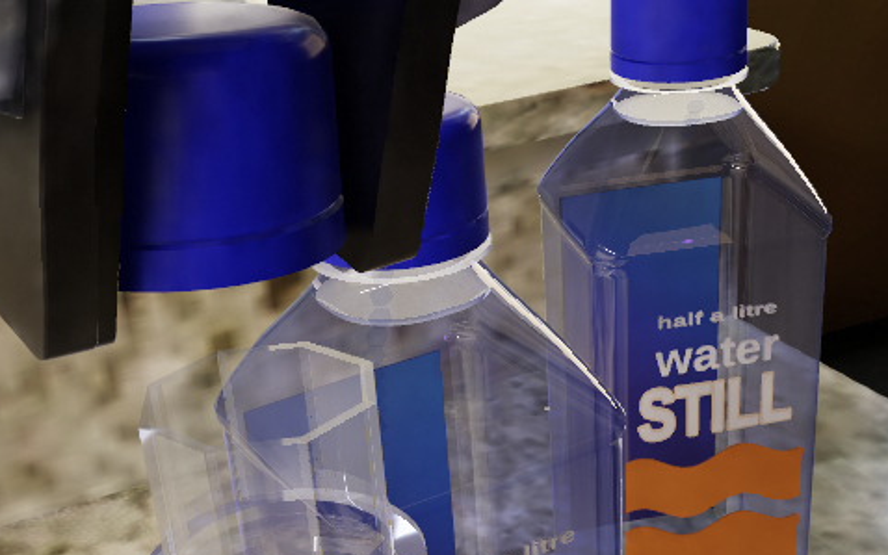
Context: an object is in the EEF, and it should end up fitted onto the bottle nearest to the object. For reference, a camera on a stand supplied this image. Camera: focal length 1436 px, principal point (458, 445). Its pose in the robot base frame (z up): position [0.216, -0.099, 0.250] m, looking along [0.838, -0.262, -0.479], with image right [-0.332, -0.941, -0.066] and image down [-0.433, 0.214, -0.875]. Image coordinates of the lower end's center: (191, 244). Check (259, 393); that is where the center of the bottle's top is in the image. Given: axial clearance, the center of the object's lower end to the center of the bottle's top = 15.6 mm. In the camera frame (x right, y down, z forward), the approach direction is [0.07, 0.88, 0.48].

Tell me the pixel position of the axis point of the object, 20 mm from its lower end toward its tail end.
(171, 45)
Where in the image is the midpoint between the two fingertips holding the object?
(189, 256)
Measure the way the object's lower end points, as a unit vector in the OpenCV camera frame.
[0.02, 0.91, 0.41]
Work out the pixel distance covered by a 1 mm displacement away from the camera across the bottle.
4.1
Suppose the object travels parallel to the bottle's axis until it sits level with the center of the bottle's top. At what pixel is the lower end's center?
(214, 379)
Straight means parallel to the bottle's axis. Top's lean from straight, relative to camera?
4° away from the camera.
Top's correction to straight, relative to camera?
4° toward the camera.
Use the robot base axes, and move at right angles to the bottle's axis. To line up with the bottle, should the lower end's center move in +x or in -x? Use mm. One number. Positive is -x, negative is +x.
6
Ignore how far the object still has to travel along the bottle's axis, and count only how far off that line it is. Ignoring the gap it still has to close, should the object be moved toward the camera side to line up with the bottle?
Yes
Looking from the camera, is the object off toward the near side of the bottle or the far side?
Far side
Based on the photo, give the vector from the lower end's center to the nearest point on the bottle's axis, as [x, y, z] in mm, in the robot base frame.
[-5.6, -3.8, 0.0]
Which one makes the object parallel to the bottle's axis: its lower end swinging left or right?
right
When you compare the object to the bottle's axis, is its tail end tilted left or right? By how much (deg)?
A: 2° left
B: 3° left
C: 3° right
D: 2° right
C
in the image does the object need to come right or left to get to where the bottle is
right
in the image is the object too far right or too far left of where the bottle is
too far left
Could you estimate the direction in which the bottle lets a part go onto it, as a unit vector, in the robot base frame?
[0.00, 0.00, -1.00]
